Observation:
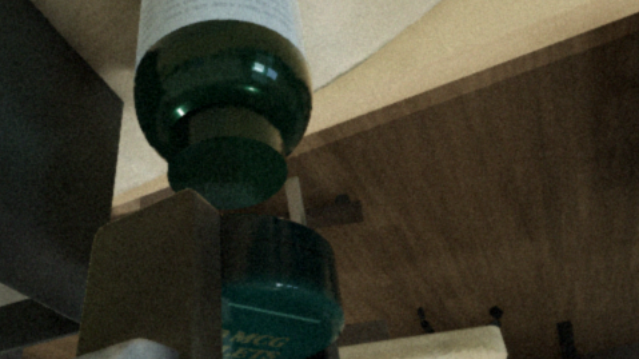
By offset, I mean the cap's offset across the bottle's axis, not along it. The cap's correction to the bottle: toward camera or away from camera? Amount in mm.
Away from camera, 14.9 mm.
